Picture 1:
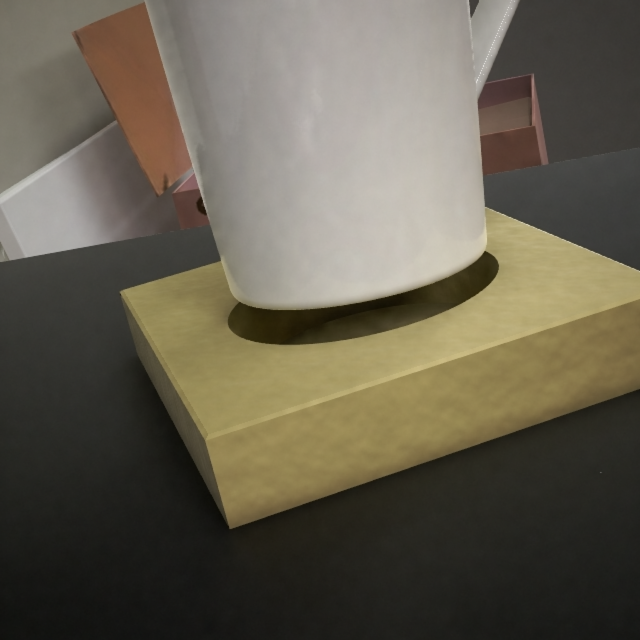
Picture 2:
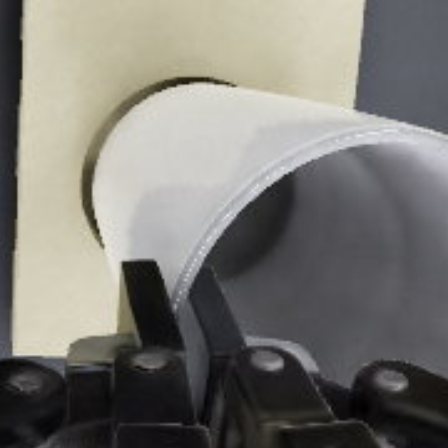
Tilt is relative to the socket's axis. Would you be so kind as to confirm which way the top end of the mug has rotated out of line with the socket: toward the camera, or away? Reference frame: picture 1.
Away
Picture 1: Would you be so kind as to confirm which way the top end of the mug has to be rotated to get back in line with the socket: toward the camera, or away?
Toward
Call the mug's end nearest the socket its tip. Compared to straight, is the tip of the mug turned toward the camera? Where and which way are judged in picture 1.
Yes
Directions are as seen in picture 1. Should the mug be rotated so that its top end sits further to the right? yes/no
no
